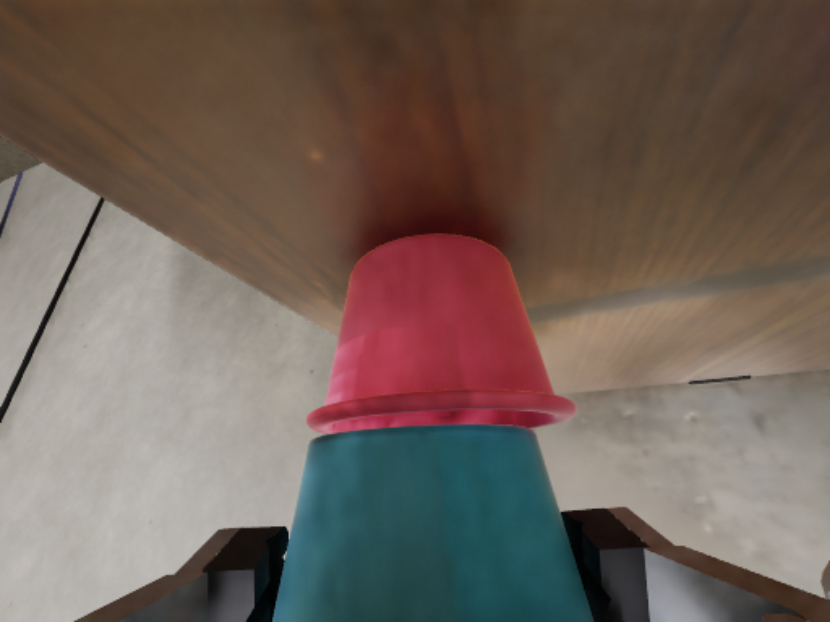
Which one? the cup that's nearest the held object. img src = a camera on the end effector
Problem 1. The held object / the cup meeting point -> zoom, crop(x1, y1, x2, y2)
crop(190, 162, 650, 622)
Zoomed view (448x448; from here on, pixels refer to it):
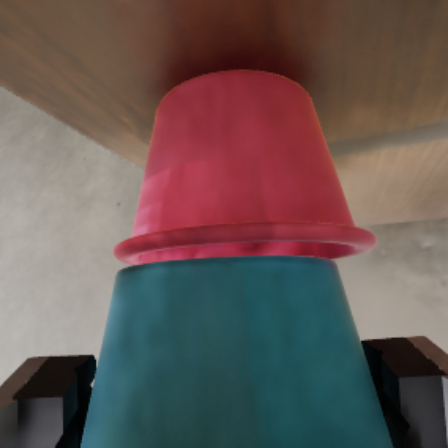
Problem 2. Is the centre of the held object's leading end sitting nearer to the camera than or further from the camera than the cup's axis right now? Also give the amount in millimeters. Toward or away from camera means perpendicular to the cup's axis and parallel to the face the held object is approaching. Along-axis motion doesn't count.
Unclear from this view: probably between 10.0 mm nearer and 8.0 mm further. I'd look again from closer, or from another side.
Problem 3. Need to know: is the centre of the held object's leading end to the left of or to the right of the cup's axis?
left
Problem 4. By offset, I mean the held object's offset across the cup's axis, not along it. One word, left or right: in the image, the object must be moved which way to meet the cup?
right
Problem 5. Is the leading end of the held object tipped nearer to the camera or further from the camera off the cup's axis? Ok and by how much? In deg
0°
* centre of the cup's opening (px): [242, 258]
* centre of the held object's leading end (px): [226, 266]
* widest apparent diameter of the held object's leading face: 220 px
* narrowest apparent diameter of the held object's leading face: 17 px
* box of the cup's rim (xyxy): [133, 242, 355, 267]
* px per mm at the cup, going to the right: 3.5
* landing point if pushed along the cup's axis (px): [225, 257]
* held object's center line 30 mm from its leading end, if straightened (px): [232, 405]
